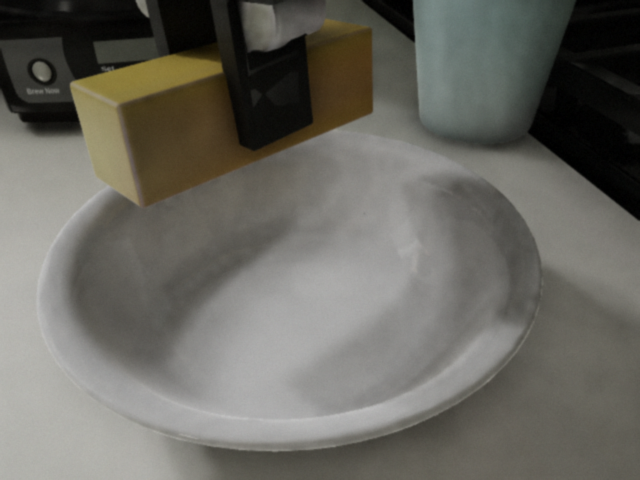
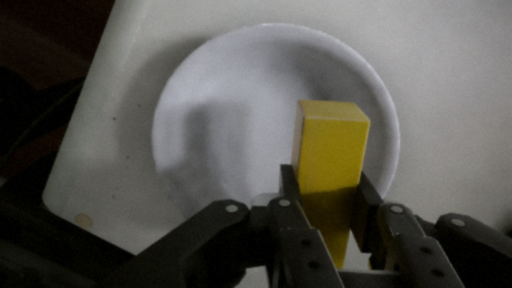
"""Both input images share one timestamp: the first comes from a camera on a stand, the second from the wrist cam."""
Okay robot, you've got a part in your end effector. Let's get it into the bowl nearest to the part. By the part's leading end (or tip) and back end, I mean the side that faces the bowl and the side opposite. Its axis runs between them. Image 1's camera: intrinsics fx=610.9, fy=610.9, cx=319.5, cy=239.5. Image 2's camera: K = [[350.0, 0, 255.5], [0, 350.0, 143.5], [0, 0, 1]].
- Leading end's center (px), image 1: (245, 143)
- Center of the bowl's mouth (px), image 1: (289, 237)
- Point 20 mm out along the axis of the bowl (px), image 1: (286, 176)
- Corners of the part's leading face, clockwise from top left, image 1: (94, 178), (317, 96), (374, 113), (143, 210)
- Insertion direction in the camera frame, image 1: [0.02, 0.80, 0.60]
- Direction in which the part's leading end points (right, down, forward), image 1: [0.06, 0.84, 0.54]
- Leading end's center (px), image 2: (315, 179)
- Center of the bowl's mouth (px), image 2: (272, 153)
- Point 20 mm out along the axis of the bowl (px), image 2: (270, 168)
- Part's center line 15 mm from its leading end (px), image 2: (320, 194)
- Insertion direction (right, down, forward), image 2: [0.09, -0.35, 0.93]
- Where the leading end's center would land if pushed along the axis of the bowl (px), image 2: (312, 163)
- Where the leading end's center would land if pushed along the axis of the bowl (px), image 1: (251, 201)
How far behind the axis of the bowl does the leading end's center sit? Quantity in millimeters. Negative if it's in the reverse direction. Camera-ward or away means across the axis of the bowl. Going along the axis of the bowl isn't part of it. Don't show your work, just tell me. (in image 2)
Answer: 6.5
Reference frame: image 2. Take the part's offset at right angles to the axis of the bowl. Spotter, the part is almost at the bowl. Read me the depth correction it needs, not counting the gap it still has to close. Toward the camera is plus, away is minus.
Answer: +6.5 mm
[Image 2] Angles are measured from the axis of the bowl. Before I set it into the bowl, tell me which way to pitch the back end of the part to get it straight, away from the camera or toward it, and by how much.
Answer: Toward the camera by 2°
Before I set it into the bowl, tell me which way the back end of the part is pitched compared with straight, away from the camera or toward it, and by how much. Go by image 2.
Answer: Away from the camera by 2°
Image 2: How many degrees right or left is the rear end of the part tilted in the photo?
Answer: 5° right.
